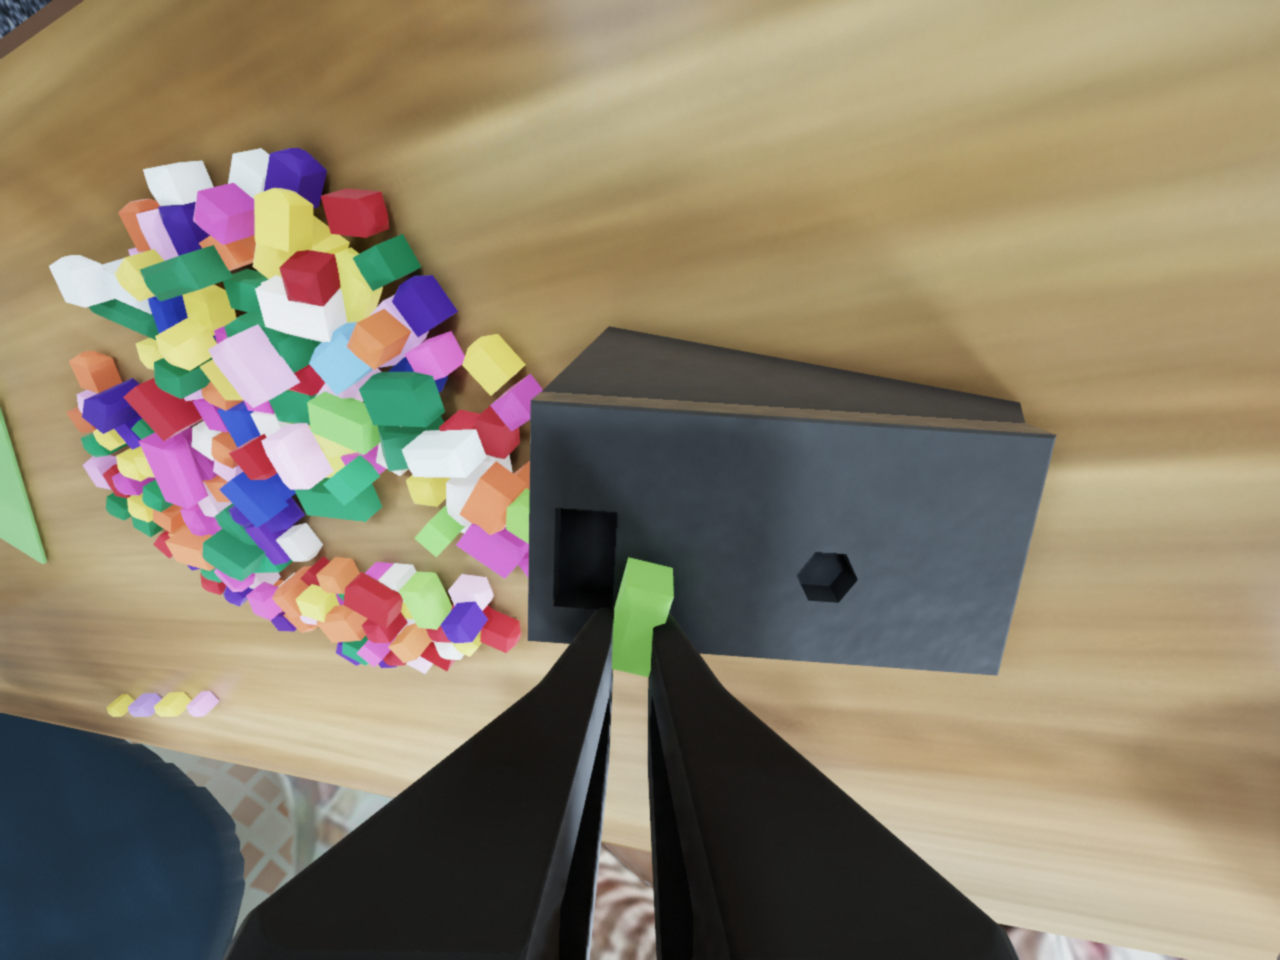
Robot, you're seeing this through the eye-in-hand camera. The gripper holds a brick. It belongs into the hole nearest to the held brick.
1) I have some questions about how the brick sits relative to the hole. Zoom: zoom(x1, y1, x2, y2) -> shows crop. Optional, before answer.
zoom(480, 460, 760, 740)
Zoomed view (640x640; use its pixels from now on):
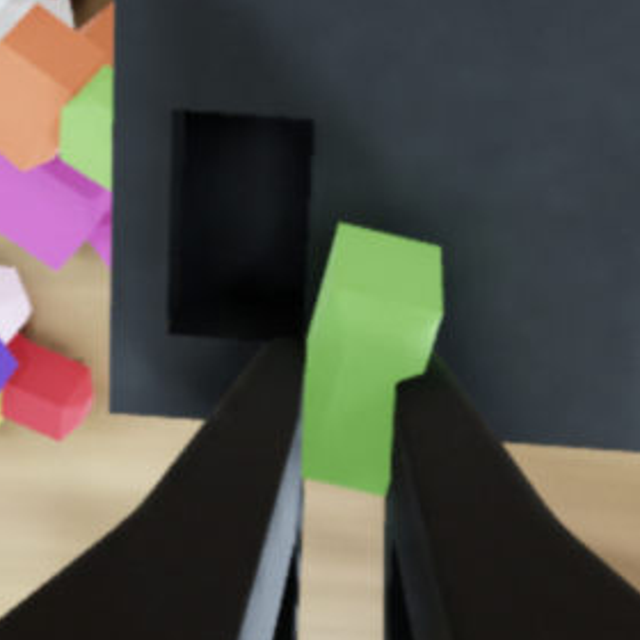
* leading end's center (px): (364, 323)
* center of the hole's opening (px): (238, 229)
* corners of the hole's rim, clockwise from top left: (172, 109), (313, 119), (302, 344), (166, 334)
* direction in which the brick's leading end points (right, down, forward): [0.04, -0.36, 0.93]
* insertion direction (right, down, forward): [0.04, -0.28, 0.96]
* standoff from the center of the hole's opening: 3 mm
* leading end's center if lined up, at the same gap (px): (234, 243)
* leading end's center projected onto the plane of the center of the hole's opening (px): (365, 307)

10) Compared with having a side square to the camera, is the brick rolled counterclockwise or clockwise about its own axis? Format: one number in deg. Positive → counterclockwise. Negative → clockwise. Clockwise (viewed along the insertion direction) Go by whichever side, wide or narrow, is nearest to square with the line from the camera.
-11

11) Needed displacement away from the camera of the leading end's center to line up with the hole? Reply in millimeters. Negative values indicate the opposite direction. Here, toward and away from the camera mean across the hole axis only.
-5

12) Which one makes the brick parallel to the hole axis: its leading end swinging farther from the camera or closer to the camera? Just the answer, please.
farther

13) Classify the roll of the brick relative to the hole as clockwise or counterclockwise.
clockwise

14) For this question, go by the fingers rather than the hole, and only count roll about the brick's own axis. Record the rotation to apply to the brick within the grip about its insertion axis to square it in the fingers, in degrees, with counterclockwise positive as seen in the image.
+12°

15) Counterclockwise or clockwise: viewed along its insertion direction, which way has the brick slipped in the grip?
It has slipped clockwise in the grip.

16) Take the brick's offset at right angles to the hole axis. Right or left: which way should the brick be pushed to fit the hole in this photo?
It should be pushed to the left.

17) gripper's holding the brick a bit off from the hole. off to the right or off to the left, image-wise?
to the right
